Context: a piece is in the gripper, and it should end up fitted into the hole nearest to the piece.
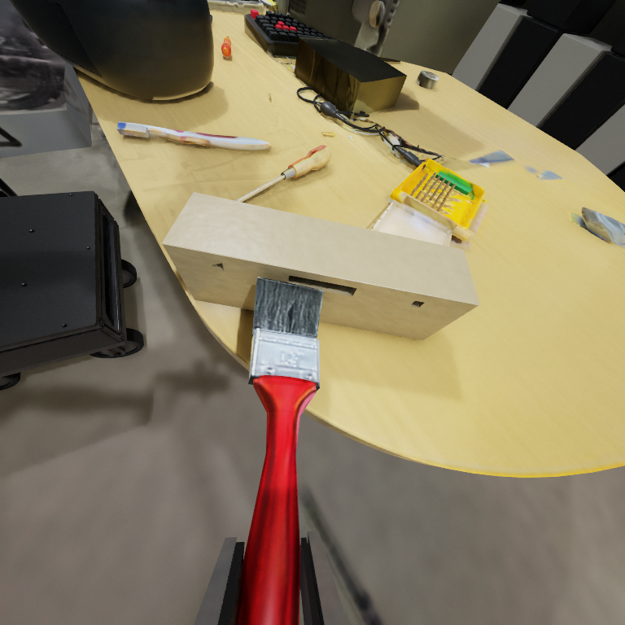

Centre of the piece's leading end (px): (290, 287)
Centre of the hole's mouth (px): (321, 286)
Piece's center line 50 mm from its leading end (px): (287, 350)
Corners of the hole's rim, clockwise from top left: (288, 275), (357, 288), (352, 296), (287, 284)
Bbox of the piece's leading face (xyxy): [256, 276, 324, 298]
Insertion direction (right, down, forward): [0.12, -0.86, 0.49]
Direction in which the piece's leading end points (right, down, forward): [-0.02, -0.80, 0.60]
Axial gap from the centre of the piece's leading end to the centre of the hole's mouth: 4 mm
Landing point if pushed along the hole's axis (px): (291, 282)
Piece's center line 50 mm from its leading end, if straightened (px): (277, 354)
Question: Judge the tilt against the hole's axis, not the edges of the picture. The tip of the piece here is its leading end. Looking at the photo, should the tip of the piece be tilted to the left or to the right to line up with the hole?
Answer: To the right.
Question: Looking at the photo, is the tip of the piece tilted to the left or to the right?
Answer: To the left.
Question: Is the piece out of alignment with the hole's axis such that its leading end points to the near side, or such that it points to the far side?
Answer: Far side
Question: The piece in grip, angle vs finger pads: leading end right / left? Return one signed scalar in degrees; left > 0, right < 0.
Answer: -0.6
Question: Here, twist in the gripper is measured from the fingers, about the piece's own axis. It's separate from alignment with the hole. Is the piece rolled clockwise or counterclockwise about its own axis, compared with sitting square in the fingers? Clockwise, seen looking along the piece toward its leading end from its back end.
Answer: Clockwise
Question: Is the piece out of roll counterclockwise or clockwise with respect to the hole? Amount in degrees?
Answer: Clockwise, 8.9 degrees
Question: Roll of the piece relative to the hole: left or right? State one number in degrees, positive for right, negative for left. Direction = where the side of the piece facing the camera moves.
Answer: 8.9
